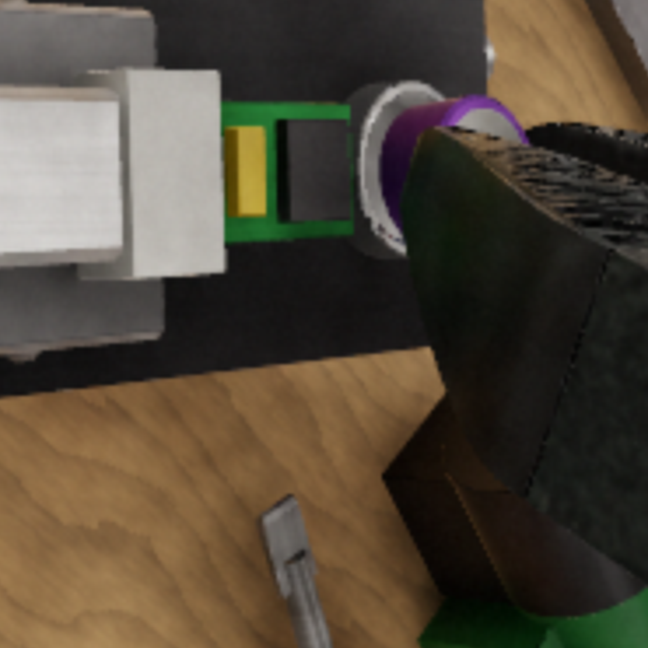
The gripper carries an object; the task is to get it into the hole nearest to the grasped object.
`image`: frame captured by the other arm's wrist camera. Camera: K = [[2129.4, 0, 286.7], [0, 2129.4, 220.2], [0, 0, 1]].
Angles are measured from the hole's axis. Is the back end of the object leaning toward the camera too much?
Yes
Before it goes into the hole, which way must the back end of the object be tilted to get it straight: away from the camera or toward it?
The back end must be tilted 4° away from the camera.
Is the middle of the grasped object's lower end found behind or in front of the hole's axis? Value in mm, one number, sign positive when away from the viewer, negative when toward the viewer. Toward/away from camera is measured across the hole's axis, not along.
-12.2
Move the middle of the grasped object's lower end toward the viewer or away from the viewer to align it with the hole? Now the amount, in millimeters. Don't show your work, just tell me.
away, 12.2 mm
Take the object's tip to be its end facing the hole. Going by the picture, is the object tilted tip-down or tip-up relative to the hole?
tip-down
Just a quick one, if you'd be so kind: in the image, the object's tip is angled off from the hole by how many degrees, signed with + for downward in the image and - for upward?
+5°
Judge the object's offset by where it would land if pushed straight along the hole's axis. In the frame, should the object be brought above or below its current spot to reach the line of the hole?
Above
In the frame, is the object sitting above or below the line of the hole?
Below
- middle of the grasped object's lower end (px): (426, 178)
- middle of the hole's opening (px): (415, 169)
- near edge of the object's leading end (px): (375, 180)
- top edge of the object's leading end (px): (419, 105)
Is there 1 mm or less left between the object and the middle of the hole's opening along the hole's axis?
no
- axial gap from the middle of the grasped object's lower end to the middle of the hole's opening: 11.5 mm
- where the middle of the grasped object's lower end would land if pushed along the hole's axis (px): (355, 181)
